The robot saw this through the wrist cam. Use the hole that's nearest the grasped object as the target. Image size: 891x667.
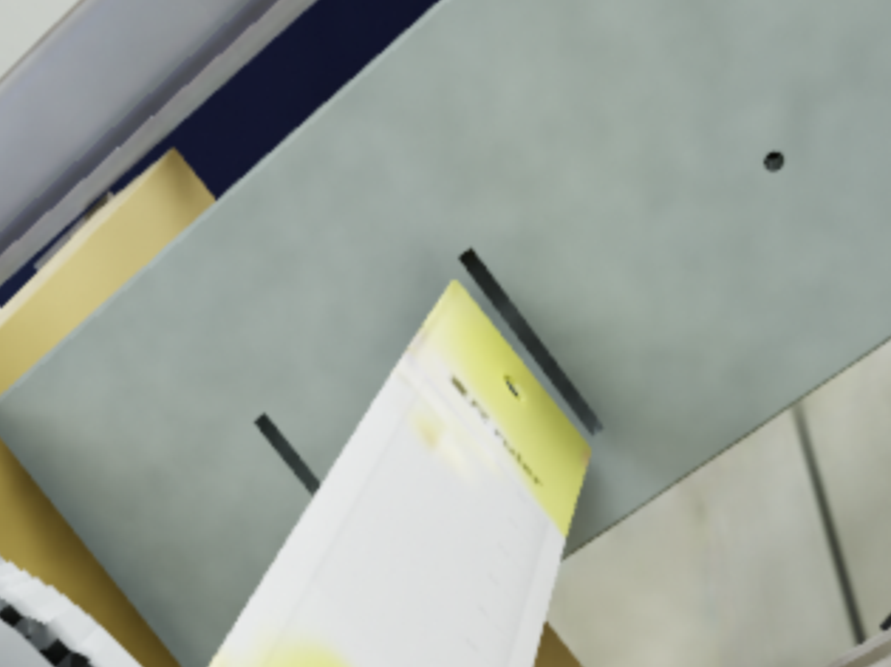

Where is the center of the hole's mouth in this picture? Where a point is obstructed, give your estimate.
[532, 343]

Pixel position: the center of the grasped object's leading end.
[522, 367]

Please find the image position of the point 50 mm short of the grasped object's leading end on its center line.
[480, 471]

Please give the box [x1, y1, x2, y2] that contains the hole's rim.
[460, 247, 602, 435]

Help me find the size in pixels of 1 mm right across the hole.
5.9

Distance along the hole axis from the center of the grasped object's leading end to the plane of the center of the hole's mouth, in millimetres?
Hard to tell from nearly end-on: probably 0 to 13 mm. A side view would settle it.

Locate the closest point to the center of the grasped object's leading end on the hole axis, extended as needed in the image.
[529, 351]

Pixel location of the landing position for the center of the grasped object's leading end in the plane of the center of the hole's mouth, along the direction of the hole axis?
[526, 359]

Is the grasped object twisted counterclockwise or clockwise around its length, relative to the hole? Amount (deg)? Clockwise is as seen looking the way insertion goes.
Counterclockwise, 1 degree

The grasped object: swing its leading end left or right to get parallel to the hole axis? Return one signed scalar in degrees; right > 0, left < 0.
-1

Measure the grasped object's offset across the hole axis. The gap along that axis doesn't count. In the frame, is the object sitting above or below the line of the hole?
Below

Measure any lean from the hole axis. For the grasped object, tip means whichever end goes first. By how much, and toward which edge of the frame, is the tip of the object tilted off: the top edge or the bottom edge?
4° toward the top edge

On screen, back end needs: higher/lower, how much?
Higher, 4°
